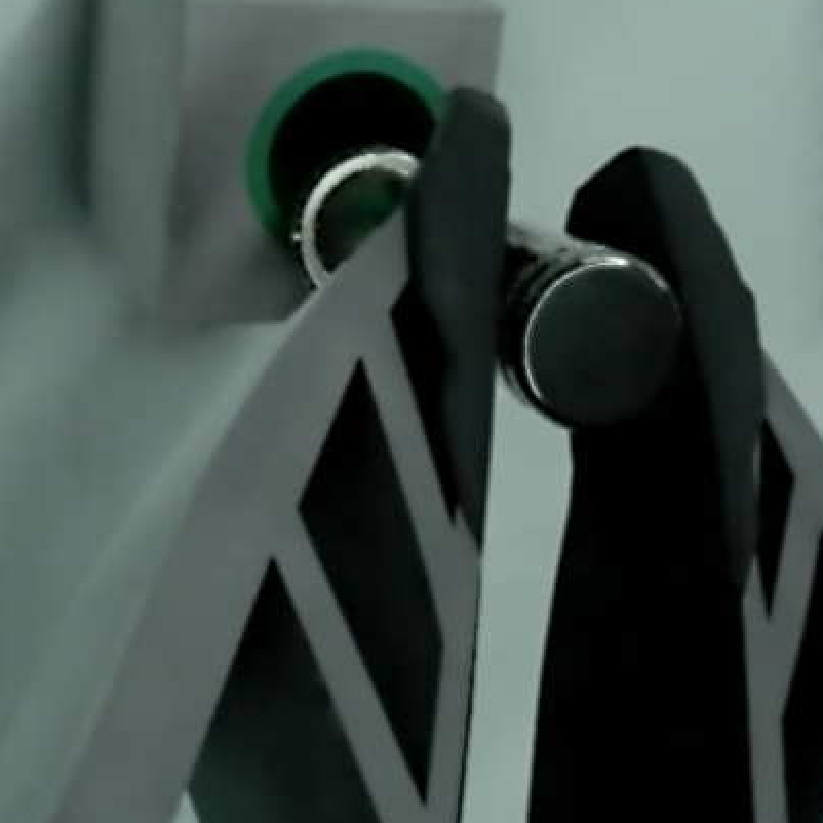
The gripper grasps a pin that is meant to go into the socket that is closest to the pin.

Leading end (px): [370, 228]
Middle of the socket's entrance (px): [356, 161]
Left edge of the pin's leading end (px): [287, 238]
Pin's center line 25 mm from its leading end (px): [446, 266]
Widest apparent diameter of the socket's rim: 184 px
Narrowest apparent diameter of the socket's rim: 165 px
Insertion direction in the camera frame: [-0.39, -0.29, 0.87]
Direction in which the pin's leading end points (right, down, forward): [-0.30, -0.10, 0.95]
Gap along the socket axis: 3 mm
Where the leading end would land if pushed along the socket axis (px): [361, 220]

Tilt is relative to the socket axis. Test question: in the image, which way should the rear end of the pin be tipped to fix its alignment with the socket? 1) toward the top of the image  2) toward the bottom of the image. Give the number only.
2

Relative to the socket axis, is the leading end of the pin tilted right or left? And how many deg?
5 degrees right

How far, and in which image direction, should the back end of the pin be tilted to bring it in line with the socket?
5° to the right

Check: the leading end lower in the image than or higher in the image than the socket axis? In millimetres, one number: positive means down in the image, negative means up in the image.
6

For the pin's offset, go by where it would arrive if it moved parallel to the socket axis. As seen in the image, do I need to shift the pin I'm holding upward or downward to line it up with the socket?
upward
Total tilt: 13 degrees
